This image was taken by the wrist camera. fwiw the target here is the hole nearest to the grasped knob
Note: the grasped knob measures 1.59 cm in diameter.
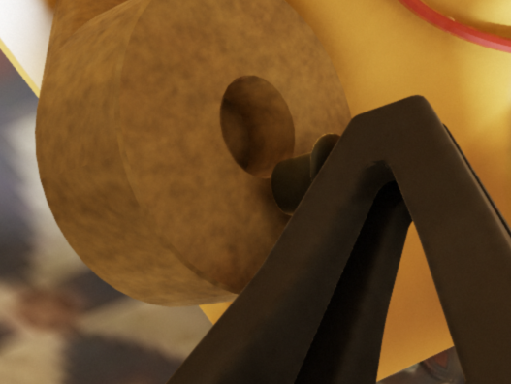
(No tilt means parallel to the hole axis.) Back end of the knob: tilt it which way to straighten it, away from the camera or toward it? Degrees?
Toward the camera, 6°
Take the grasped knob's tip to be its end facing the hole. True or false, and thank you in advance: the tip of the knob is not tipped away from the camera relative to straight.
True
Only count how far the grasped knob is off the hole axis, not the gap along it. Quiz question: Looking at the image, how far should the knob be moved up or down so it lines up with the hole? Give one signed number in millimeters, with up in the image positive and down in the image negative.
+12.6 mm
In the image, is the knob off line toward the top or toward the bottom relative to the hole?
Toward the bottom
